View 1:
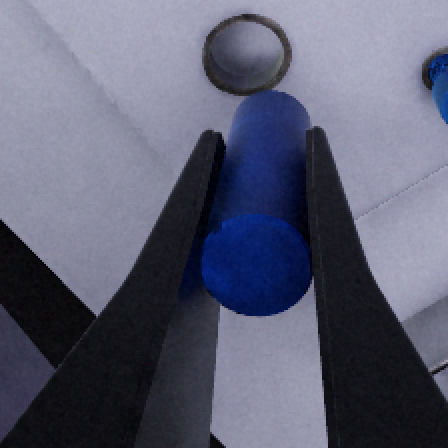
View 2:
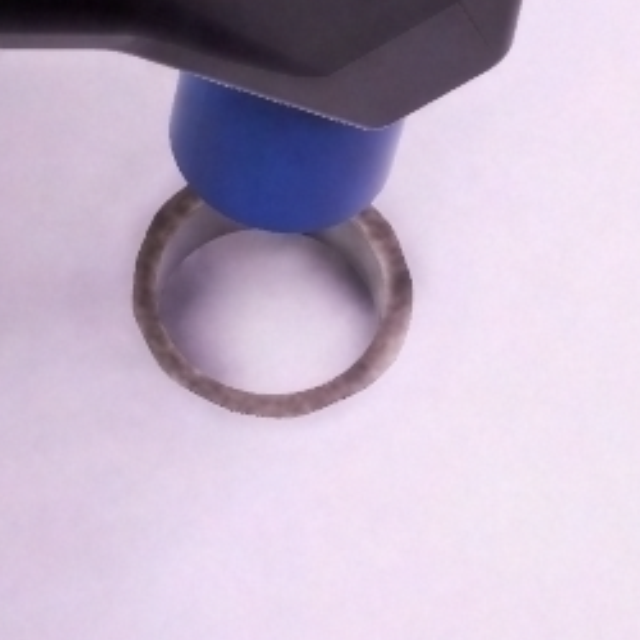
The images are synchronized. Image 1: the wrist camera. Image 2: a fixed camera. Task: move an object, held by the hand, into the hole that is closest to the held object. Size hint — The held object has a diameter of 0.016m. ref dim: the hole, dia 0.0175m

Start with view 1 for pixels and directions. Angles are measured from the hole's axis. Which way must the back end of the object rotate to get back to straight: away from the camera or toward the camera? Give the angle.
Away from the camera, 6.3°

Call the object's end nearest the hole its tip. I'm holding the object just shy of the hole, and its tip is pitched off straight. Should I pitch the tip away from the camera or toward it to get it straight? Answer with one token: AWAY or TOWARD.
TOWARD

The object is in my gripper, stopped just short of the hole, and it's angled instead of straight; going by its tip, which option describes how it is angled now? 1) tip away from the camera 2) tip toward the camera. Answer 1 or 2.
1

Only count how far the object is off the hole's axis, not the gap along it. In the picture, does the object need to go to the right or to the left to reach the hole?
It needs to go to the left.

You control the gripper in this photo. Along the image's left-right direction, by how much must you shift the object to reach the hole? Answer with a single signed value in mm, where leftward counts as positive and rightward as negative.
+3.7 mm

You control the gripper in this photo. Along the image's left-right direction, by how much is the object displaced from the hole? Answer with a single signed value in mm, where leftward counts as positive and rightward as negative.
-3.7 mm

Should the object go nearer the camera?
Yes

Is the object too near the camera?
No

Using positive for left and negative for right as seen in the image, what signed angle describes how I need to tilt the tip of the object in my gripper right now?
5.6°

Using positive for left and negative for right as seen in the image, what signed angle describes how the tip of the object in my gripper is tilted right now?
-5.6°
